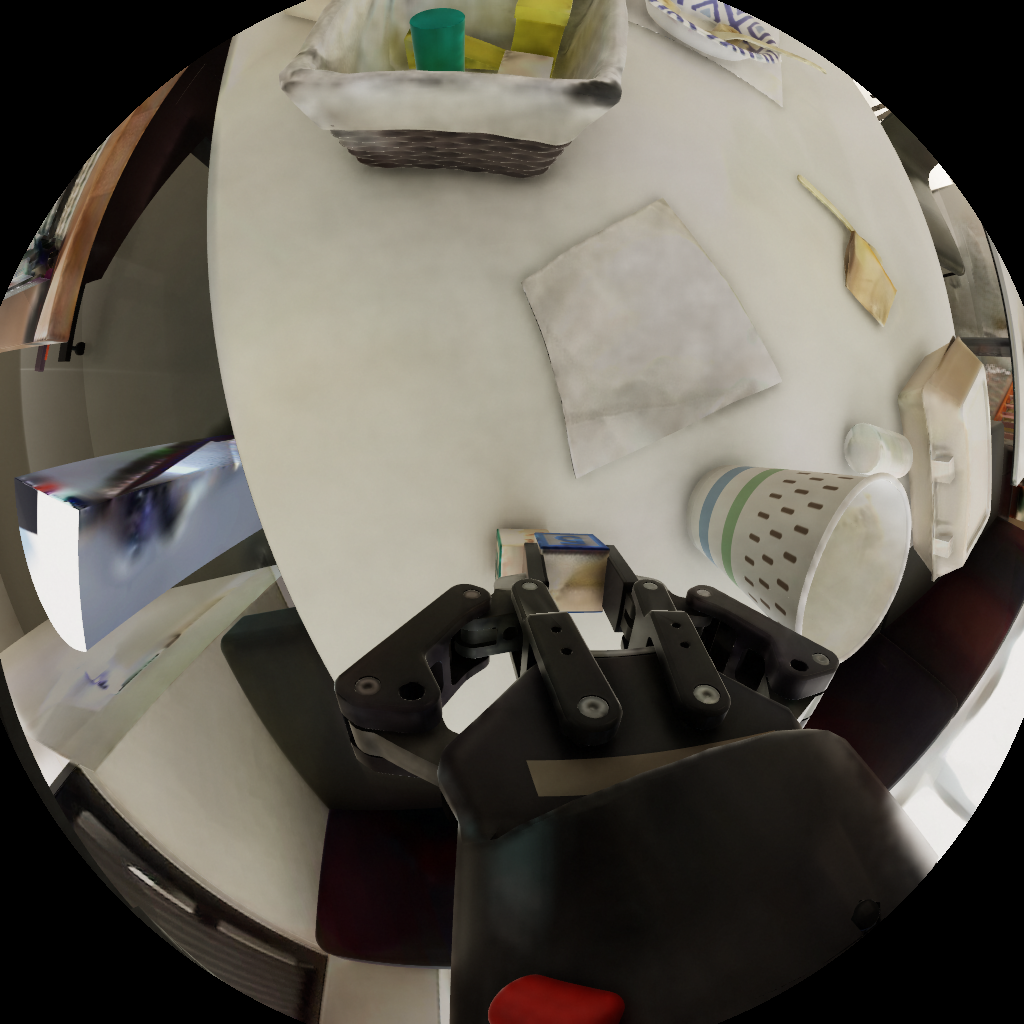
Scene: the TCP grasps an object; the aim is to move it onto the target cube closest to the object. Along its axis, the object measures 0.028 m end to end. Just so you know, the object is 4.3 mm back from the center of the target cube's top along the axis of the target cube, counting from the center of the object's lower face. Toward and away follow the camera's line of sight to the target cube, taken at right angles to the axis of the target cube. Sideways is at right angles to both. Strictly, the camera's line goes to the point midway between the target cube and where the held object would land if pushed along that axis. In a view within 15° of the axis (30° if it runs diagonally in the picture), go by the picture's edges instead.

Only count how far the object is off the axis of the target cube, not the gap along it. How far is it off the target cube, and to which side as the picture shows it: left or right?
17 mm to the right
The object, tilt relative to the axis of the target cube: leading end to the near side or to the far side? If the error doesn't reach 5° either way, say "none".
far side
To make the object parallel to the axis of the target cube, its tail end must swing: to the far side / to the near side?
far side
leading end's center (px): (562, 562)
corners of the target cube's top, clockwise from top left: (499, 545), (559, 545), (554, 599), (497, 599)
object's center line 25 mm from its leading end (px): (571, 578)
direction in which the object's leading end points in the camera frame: [-0.04, -0.15, 0.99]
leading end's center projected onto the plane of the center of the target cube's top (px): (560, 558)
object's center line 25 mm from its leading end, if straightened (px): (575, 584)
